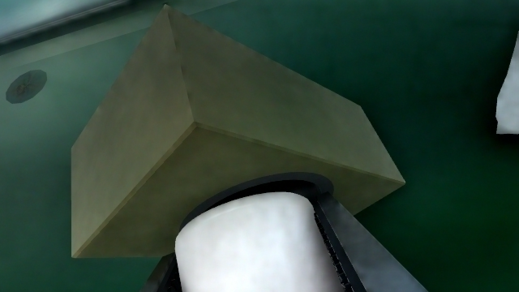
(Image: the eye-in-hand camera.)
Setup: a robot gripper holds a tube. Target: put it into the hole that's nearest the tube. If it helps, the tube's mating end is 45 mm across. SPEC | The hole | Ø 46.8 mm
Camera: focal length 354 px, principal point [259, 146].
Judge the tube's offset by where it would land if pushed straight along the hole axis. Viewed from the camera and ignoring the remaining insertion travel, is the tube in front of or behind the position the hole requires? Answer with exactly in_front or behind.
in_front
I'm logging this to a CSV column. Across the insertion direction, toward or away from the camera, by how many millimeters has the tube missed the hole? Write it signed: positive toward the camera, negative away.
8.9
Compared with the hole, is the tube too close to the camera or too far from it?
Too close
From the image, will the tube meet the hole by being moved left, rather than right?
No
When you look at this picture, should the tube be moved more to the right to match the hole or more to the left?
right
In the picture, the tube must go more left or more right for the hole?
More right
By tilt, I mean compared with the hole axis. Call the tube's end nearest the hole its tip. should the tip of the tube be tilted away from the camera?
yes
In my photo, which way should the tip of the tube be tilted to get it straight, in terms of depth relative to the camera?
Away from the camera
